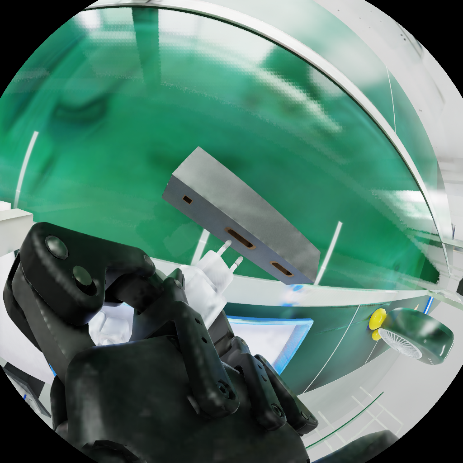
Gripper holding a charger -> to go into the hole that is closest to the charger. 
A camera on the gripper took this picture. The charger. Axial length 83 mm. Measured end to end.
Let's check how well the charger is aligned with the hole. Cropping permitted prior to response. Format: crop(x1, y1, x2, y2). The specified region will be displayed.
crop(150, 190, 290, 330)
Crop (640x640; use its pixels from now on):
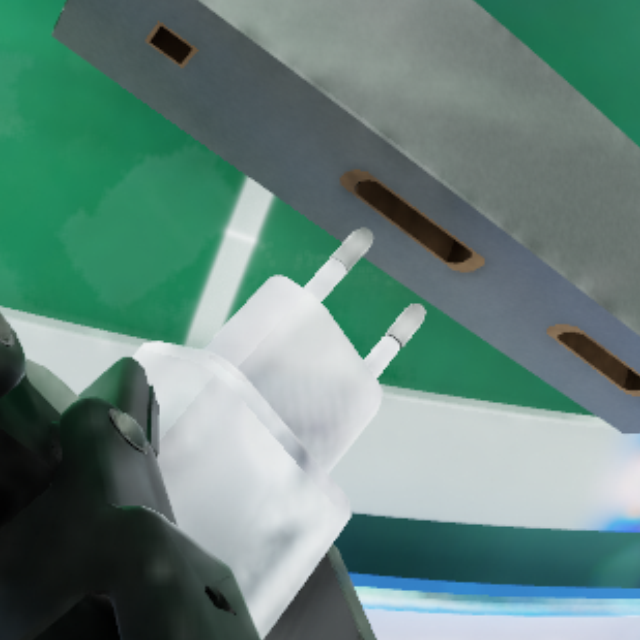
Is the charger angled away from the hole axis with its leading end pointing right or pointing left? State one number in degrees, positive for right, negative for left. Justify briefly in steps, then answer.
Leading end at (395, 270)
50 mm back along its center line: (215, 480)
If it were straight, that would be at (278, 524)
The difference has a component of 74.8 px left
At about 6.32 px/mm, that's 74.8 / 6.32 = 11.8 mm
Its back end leans asin(11.8 / 50) = 14° that way, so its leading end points right
=> 14
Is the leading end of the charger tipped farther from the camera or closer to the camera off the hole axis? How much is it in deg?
Farther, 5 degrees
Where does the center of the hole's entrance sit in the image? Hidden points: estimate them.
(414, 222)
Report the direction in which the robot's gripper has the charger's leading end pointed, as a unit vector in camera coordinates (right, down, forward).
[0.57, -0.62, 0.53]
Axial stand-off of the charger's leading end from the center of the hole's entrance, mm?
10.3 mm
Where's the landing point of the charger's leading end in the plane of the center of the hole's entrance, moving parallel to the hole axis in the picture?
(415, 224)
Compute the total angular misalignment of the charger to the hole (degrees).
15 degrees
